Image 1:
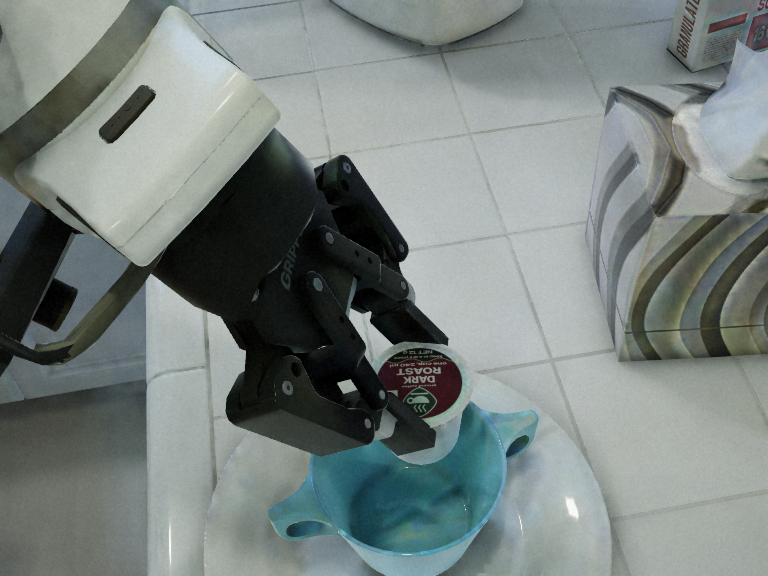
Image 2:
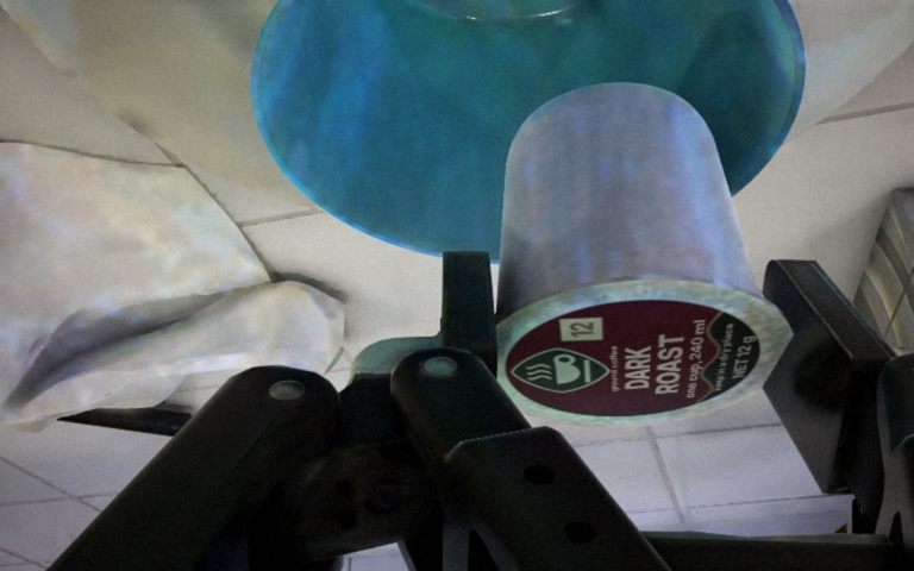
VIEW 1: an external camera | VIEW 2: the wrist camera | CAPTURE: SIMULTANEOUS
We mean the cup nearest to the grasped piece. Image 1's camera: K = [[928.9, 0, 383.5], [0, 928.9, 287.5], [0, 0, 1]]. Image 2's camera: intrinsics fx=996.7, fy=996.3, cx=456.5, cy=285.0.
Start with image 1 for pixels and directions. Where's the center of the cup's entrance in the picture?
[407, 462]

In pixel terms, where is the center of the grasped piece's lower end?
[421, 435]

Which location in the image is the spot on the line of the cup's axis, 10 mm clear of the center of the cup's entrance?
[406, 452]

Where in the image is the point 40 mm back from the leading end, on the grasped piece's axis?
[419, 389]

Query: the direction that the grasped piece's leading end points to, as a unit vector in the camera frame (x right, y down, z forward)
[0.06, 0.66, 0.75]

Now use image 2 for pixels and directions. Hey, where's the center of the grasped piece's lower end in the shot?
[607, 143]

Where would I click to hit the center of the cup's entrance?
[523, 121]

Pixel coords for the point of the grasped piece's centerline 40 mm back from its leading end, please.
[626, 332]

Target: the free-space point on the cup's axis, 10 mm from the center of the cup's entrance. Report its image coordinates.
[525, 164]

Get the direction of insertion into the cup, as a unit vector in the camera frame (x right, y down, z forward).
[0.01, -0.85, 0.52]

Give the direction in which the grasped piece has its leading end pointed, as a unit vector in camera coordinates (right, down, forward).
[0.00, -0.85, 0.53]

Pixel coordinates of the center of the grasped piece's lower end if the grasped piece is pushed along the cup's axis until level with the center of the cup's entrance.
[607, 140]

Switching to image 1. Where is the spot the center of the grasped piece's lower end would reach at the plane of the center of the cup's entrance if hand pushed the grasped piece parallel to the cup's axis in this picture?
[421, 436]

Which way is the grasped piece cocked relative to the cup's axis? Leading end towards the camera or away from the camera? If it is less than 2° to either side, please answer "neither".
neither

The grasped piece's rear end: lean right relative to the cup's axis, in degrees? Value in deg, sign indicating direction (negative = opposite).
-1

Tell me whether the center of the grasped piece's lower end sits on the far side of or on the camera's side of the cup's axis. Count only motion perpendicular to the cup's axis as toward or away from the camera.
Far side
